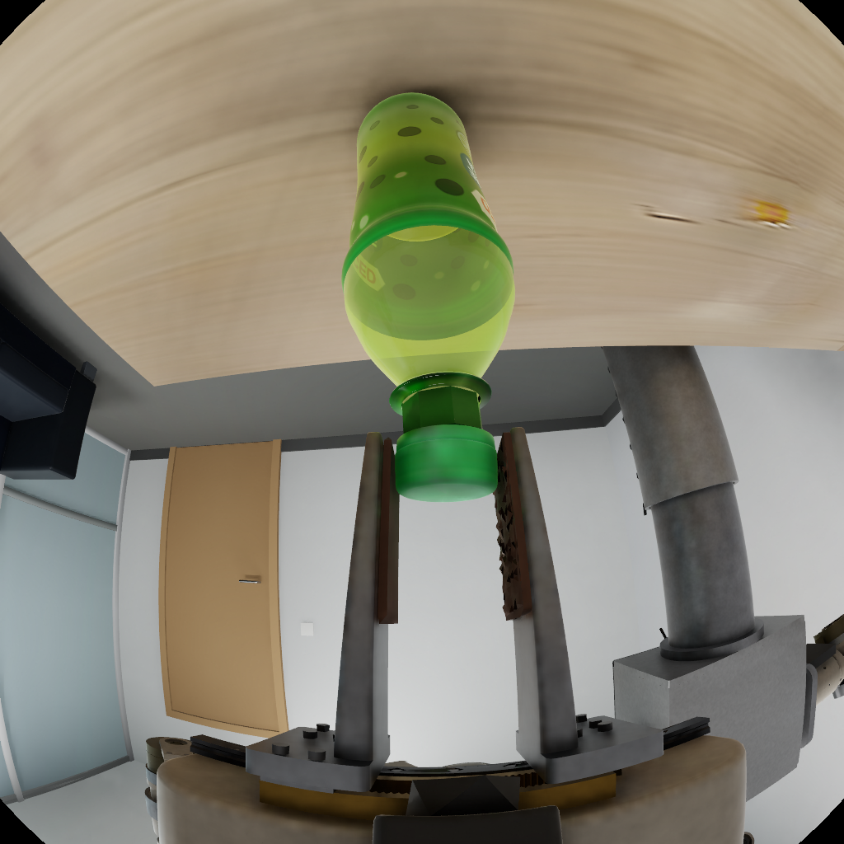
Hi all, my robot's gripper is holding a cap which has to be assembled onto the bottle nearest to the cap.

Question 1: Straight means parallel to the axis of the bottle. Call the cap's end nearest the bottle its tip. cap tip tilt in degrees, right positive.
4
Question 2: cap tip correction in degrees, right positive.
-4
